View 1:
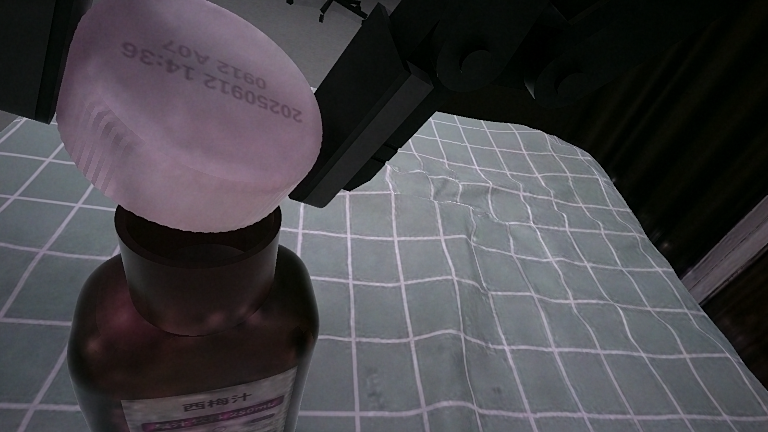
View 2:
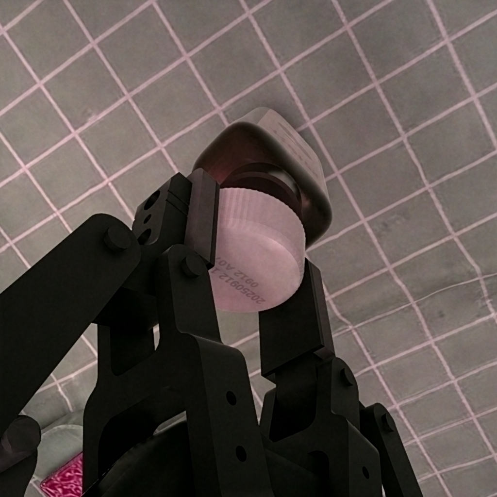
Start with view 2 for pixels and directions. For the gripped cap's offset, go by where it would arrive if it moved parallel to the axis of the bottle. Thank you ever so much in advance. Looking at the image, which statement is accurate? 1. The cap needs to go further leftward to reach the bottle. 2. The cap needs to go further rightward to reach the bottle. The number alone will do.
2

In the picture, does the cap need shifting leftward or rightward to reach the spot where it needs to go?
It needs shifting rightward.

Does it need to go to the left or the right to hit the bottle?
right

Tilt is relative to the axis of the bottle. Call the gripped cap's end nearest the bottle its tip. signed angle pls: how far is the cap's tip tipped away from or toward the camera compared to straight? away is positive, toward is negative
-26°

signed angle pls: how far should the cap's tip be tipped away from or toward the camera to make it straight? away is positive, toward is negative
+26°

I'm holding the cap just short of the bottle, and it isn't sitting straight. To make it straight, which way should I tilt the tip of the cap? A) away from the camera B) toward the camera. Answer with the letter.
A
